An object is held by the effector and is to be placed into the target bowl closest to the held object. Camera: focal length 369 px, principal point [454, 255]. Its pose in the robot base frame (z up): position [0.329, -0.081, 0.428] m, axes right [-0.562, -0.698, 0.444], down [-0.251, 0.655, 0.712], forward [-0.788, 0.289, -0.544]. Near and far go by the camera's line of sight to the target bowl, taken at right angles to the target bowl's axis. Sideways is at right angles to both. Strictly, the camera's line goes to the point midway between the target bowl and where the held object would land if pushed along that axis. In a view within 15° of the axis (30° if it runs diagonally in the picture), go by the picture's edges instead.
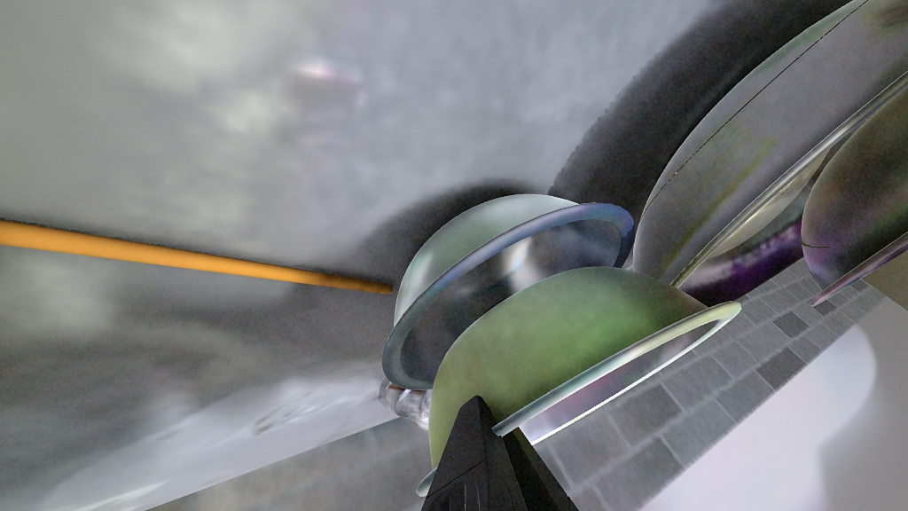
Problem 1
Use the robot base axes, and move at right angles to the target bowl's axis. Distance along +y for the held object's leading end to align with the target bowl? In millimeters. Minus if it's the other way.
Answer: 4.0

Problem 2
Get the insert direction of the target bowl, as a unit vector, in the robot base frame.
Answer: [0.00, 0.00, -1.00]

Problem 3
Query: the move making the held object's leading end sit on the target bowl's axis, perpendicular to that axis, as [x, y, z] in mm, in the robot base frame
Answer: [-11.6, 4.0, 0.0]

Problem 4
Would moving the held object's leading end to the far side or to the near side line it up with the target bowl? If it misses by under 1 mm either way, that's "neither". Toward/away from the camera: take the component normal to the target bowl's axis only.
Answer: Far side

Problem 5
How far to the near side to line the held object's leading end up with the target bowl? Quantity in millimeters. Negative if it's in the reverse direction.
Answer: -12.3

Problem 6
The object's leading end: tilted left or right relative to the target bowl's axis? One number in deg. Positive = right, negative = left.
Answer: 2

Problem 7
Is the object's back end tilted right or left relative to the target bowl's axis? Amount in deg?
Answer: 2 degrees left

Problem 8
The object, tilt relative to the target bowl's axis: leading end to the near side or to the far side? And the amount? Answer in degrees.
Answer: 1 degree to the near side

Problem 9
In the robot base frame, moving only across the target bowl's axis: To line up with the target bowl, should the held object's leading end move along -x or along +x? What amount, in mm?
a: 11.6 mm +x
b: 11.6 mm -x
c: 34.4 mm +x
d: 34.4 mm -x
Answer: b

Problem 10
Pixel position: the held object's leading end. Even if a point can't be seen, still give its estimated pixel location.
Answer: [525, 324]

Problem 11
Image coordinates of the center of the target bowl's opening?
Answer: [517, 314]

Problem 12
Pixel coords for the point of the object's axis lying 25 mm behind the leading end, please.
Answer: [549, 364]

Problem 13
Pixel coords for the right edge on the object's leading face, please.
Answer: [604, 276]

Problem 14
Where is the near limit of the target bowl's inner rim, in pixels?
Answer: [482, 263]

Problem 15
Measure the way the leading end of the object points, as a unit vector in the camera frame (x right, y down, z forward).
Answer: [-0.43, -0.74, 0.52]

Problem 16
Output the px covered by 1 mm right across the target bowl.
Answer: 1.6

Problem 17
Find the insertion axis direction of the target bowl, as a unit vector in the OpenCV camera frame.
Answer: [-0.44, -0.71, 0.54]

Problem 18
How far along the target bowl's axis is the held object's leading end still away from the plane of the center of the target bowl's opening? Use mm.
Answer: 12.2 mm

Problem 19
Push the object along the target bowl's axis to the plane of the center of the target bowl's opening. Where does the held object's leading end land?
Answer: [513, 307]

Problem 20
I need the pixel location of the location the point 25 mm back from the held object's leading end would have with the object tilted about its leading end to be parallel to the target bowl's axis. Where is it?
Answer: [550, 363]
